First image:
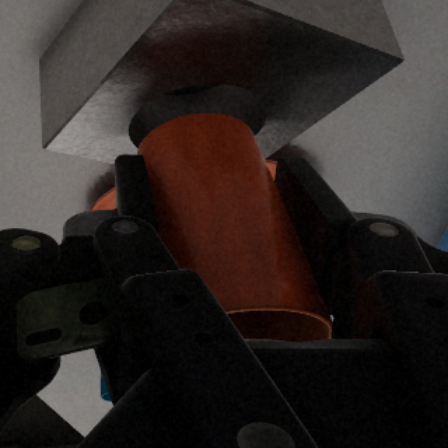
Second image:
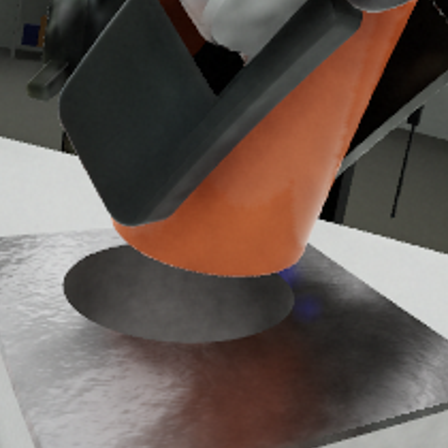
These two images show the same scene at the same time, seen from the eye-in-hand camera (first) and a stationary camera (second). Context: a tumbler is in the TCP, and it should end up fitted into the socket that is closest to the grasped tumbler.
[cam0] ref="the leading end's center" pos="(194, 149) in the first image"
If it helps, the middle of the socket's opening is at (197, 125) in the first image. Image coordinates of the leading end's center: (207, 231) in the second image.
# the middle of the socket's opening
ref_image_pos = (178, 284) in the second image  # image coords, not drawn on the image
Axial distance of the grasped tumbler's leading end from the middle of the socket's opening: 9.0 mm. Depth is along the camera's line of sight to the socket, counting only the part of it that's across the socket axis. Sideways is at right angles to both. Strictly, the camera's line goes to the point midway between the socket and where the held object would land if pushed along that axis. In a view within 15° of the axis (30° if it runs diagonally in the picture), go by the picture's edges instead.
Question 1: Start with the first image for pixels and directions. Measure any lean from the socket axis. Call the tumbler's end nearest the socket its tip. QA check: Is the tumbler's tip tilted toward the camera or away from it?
The tip is tilted 6° away from the camera.
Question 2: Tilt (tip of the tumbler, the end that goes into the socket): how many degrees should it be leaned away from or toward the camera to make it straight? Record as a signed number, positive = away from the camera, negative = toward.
-6°
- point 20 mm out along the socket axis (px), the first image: (209, 191)
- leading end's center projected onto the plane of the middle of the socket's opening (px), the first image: (189, 120)
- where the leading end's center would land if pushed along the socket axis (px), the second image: (201, 286)
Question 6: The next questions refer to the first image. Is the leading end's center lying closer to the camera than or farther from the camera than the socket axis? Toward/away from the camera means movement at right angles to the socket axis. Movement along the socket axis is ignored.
closer
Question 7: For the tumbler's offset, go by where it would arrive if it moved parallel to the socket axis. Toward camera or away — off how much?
3 mm toward the camera.
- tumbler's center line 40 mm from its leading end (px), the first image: (224, 293)
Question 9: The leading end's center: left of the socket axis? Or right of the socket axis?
left
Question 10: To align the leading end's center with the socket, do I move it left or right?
right
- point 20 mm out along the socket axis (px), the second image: (193, 157)
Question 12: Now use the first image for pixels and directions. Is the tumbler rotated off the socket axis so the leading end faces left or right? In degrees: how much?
left, 1°
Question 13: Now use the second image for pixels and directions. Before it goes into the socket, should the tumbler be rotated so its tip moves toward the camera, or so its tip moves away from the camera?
It should be rotated so its tip moves toward the camera.
